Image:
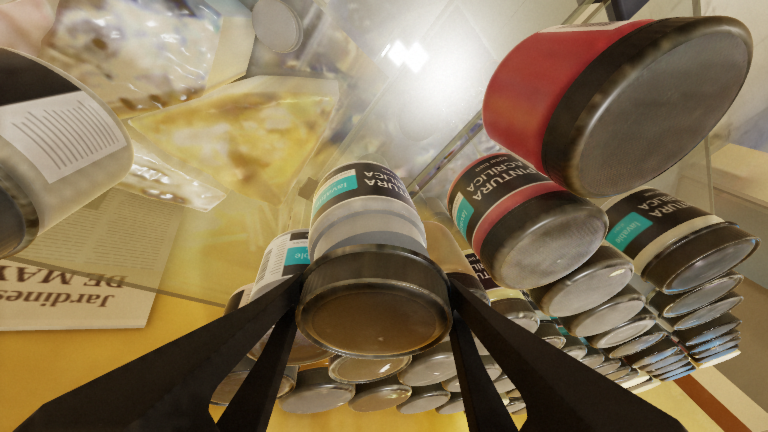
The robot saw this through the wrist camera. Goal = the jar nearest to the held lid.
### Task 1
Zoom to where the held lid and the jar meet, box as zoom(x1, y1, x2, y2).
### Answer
zoom(240, 150, 480, 390)
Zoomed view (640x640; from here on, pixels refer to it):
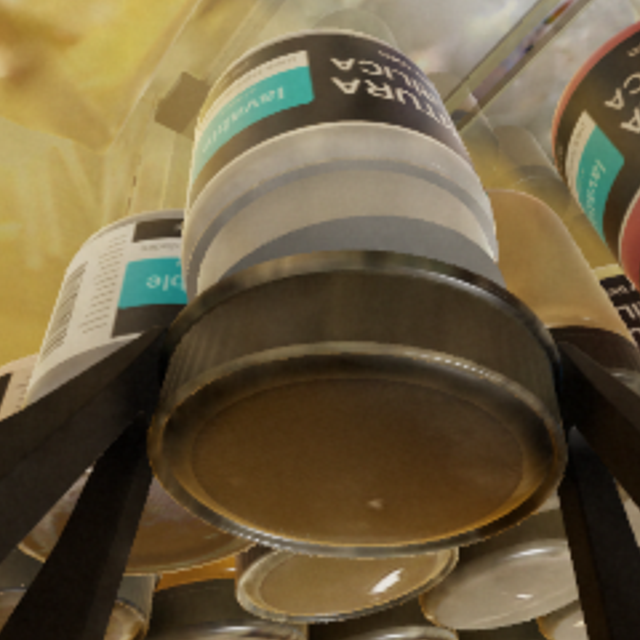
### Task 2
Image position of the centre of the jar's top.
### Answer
[356, 334]
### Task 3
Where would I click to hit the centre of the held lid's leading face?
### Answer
[361, 390]
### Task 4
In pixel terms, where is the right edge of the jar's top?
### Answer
[508, 306]
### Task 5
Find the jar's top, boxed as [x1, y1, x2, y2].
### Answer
[193, 214, 507, 423]
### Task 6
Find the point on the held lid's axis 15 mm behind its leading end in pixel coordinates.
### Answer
[357, 472]
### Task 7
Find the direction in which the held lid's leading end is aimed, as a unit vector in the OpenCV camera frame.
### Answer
[0.01, -0.61, 0.79]
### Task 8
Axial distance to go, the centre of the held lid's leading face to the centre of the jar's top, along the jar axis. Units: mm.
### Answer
11.7 mm
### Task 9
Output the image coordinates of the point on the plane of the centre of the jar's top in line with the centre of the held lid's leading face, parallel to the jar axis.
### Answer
[352, 338]
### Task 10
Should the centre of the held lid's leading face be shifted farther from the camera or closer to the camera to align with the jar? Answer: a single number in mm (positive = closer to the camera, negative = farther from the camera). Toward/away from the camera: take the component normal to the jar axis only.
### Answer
0.9
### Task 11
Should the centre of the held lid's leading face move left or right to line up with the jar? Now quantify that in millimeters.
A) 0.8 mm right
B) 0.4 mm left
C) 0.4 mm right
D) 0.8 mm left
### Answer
A
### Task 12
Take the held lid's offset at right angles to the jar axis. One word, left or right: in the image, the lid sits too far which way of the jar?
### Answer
left
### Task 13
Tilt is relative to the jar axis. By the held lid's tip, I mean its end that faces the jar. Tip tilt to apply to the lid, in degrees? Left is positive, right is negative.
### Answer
+10°
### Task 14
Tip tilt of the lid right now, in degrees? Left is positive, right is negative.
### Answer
-10°
